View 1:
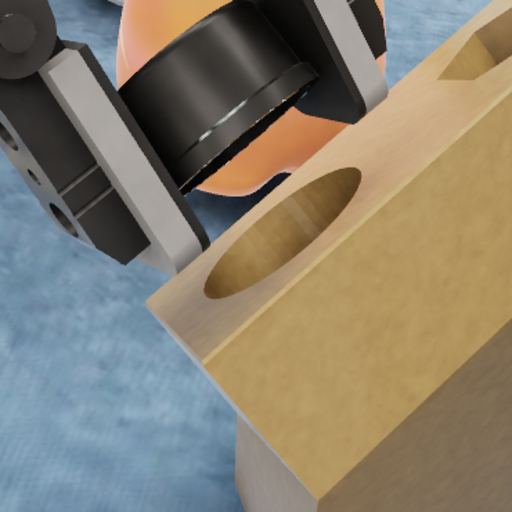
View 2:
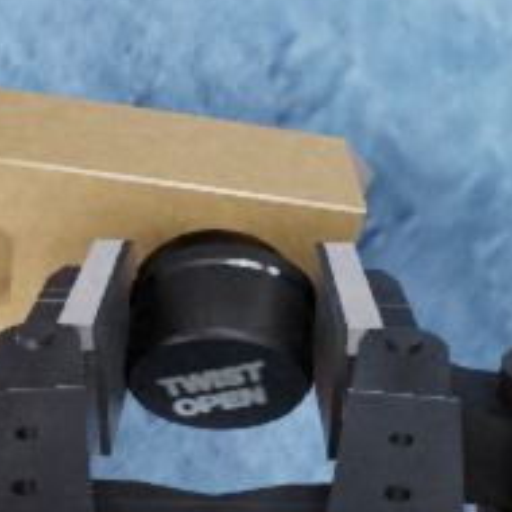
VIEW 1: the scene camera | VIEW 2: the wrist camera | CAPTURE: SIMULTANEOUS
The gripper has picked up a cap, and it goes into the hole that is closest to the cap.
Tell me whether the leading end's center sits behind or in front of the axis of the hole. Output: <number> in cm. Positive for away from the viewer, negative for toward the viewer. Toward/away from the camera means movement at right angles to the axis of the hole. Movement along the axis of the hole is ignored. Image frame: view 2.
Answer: -1.37
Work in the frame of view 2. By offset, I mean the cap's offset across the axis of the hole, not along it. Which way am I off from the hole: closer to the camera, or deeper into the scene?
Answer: Closer to the camera.
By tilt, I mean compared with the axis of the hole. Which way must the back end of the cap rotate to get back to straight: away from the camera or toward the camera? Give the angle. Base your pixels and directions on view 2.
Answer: Toward the camera, 14°
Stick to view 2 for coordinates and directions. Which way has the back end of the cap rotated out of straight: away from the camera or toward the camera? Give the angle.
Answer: Away from the camera, 14°
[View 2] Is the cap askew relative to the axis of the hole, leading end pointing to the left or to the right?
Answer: right
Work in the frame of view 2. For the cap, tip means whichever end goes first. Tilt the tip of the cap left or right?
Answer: Left
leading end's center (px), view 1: (240, 144)
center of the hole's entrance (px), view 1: (281, 231)
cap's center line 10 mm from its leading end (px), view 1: (198, 95)
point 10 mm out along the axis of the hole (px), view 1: (245, 186)
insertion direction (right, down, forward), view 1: [0.60, 0.77, 0.22]
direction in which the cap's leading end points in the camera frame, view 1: [0.65, 0.76, -0.04]
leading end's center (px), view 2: (223, 304)
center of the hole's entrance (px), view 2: (214, 298)
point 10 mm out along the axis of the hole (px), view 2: (215, 330)
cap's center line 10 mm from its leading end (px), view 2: (221, 352)
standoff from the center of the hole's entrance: 1.88 cm
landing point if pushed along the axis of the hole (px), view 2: (219, 242)
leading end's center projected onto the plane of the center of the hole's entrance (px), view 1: (312, 234)
